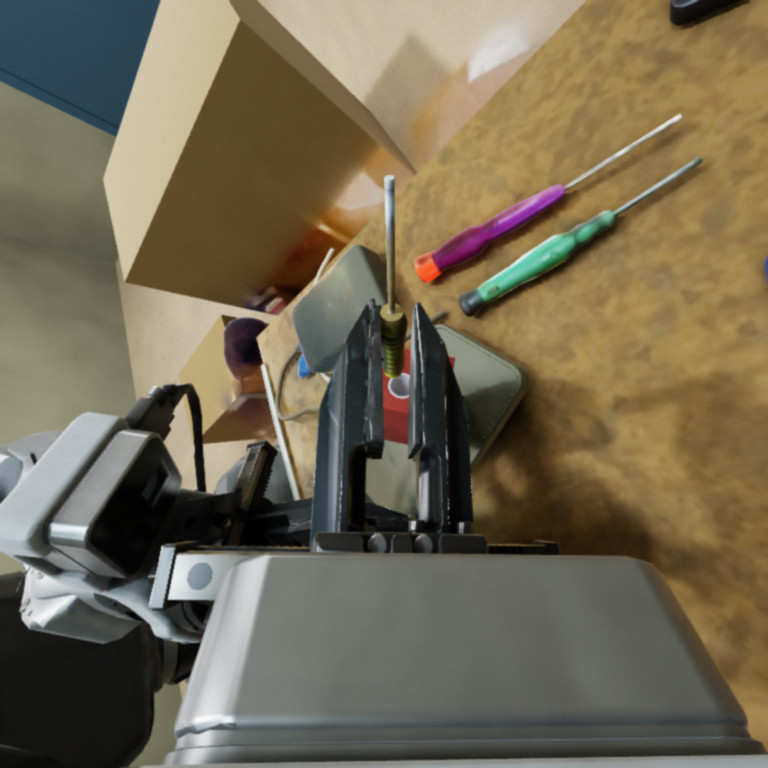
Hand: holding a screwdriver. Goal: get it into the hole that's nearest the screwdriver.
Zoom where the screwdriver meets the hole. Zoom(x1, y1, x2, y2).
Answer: zoom(320, 300, 450, 430)
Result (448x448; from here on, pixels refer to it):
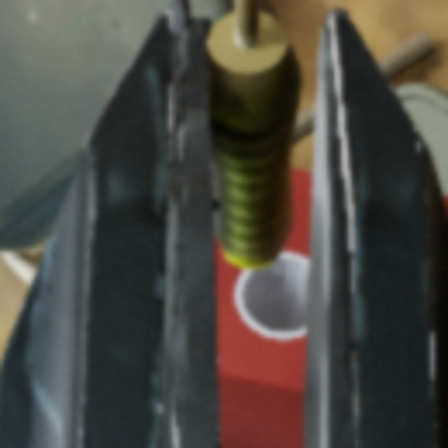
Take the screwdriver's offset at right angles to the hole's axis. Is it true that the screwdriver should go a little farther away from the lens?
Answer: Yes
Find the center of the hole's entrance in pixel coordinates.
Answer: (283, 294)
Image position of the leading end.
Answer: (253, 242)
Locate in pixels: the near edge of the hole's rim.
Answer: (282, 332)
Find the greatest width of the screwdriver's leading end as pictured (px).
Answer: 66
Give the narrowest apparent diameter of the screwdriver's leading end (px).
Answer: 57
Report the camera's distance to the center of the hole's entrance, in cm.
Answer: 17.2 cm
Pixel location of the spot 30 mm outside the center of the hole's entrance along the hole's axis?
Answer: (291, 178)
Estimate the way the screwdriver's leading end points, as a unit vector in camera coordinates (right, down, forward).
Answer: [0.04, 0.46, 0.89]
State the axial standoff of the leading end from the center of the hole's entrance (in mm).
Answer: 16.4
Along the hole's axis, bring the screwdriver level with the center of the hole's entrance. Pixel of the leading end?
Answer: (252, 300)
